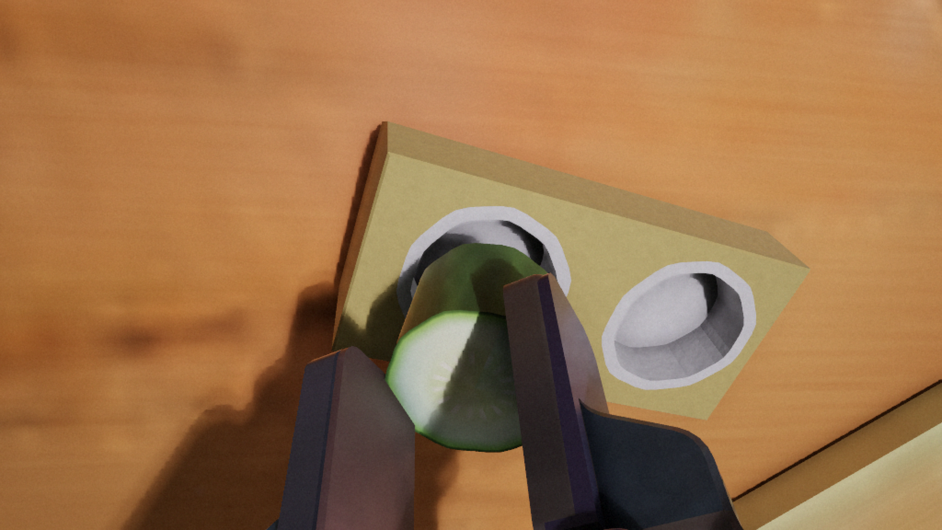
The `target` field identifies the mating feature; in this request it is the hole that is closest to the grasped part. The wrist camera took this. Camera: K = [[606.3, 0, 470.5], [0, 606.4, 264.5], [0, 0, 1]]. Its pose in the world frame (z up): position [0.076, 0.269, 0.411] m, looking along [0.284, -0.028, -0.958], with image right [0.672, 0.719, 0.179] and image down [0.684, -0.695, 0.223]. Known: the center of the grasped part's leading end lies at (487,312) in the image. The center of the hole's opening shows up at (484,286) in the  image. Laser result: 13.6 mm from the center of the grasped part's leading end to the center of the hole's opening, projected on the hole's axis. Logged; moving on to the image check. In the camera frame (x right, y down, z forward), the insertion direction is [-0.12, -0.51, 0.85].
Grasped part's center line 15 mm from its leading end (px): (479,358)
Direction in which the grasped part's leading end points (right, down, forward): [0.12, -0.49, 0.87]
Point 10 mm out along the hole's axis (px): (490,312)
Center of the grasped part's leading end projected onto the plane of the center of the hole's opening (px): (478,276)
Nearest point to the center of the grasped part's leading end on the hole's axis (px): (493,322)
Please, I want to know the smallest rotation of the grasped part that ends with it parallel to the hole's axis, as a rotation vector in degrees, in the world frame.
[-9, 9, 4]
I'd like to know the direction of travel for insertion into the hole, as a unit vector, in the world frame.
[-0.18, 0.24, -0.95]
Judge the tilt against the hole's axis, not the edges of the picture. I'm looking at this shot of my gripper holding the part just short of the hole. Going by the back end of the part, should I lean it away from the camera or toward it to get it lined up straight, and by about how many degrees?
Away from the camera, 4°
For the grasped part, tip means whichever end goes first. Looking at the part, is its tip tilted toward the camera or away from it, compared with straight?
away
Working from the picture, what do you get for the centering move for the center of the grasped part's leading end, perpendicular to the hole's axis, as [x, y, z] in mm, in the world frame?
[2.8, -0.6, -0.7]
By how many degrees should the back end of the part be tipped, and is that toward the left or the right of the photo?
13°, toward the right.
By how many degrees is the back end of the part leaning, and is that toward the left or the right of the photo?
13°, toward the left.
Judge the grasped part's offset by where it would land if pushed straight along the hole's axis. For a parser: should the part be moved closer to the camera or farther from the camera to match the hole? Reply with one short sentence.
It should be moved farther from the camera.
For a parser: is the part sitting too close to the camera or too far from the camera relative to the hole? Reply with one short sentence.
It is too close to the camera.
